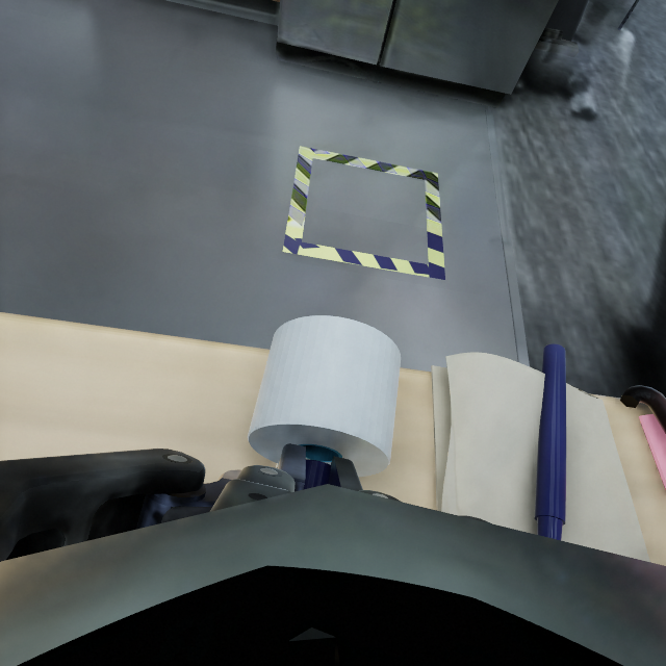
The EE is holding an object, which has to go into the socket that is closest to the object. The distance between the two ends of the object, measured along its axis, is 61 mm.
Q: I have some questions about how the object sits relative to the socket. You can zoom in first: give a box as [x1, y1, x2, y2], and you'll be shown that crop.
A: [270, 400, 380, 510]
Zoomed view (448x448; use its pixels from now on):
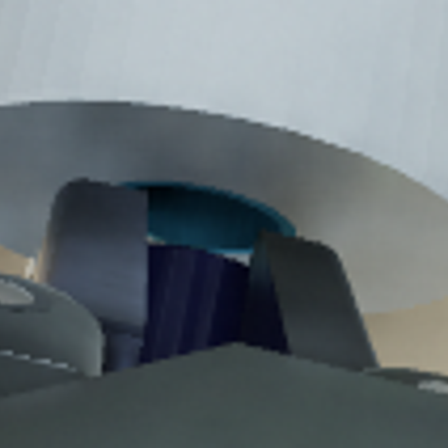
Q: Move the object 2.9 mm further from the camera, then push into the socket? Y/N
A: Yes. It's already straight, so go ahead.
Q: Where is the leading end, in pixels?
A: [187, 268]
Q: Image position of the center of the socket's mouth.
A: [196, 218]
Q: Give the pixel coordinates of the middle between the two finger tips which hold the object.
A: [165, 360]
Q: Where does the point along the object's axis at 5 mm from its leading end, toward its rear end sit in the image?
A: [175, 336]
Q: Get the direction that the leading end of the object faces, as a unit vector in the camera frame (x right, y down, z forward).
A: [0.16, -0.85, 0.50]
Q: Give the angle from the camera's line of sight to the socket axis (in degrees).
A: 71°
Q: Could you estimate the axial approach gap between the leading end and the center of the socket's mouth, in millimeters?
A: 4.8 mm
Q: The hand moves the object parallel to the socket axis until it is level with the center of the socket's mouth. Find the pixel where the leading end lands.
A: [199, 206]
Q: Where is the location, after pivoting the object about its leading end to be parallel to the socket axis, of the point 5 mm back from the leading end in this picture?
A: [175, 335]
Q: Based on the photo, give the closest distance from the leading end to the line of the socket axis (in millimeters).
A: 2.9 mm
